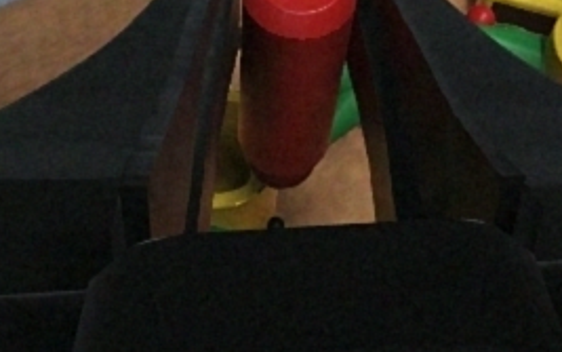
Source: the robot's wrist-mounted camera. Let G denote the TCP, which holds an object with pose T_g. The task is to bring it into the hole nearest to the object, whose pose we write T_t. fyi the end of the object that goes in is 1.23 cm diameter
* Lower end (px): x=281, y=159
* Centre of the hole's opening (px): x=219, y=144
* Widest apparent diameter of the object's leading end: 66 px
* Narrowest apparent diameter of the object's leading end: 63 px
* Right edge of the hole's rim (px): x=268, y=145
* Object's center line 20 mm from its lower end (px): x=287, y=102
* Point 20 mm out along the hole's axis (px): x=219, y=89
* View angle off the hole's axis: 27°
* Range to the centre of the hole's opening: 15.7 cm
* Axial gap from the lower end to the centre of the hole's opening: 5.1 mm
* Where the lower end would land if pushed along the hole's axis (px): x=280, y=172

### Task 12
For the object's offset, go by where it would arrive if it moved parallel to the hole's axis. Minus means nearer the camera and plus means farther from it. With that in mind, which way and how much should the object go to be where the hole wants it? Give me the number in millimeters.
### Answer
+5.2 mm

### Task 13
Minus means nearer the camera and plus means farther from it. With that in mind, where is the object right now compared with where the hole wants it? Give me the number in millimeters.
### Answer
-5.2 mm

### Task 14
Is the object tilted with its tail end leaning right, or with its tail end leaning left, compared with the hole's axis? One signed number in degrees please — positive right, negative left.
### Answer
0

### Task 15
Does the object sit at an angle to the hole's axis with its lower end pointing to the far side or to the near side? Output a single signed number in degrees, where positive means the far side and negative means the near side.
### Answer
0
